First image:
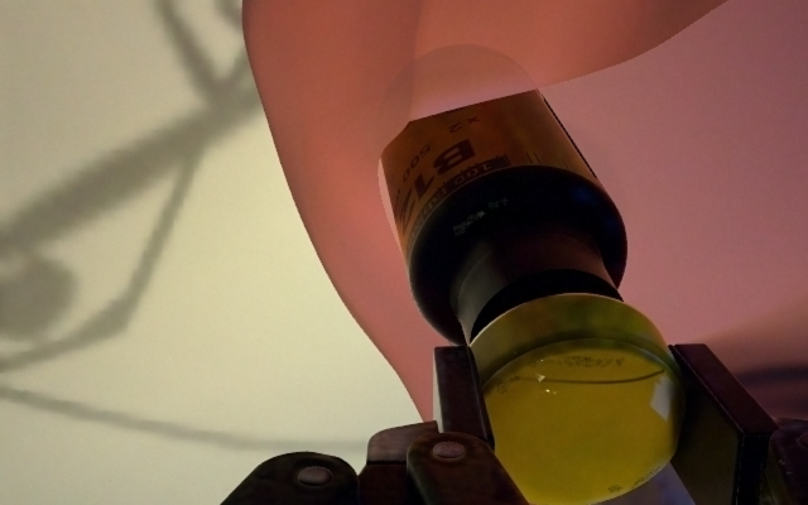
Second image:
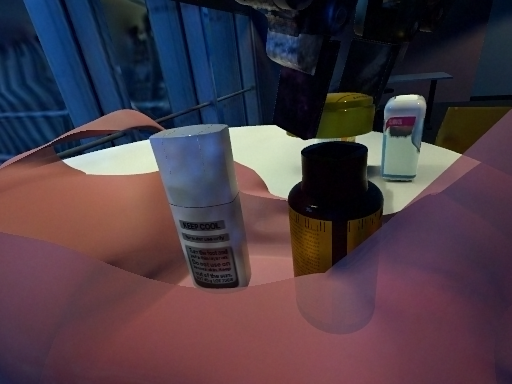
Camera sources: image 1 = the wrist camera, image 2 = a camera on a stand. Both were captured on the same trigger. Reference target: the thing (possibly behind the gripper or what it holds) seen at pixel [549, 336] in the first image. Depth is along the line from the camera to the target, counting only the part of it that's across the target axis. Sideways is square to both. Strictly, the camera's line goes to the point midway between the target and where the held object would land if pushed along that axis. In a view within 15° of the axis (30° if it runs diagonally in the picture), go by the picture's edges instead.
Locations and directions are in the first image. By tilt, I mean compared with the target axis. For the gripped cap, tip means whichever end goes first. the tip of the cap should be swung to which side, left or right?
left
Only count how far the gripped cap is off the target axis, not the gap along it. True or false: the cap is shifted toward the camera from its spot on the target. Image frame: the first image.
False
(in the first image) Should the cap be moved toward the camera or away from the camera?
toward the camera
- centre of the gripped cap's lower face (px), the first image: (562, 378)
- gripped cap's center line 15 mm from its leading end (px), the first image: (578, 436)
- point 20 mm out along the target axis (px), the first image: (578, 405)
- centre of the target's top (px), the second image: (333, 149)
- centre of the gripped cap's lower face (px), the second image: (327, 131)
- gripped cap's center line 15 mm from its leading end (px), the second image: (328, 98)
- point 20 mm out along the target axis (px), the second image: (333, 108)
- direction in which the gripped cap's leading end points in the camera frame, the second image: [0.08, 0.93, 0.35]
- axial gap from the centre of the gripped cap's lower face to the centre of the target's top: 9.2 mm
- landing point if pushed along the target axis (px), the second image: (327, 149)
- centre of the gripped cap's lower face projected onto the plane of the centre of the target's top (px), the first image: (550, 348)
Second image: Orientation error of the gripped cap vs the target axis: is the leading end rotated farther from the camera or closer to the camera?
closer
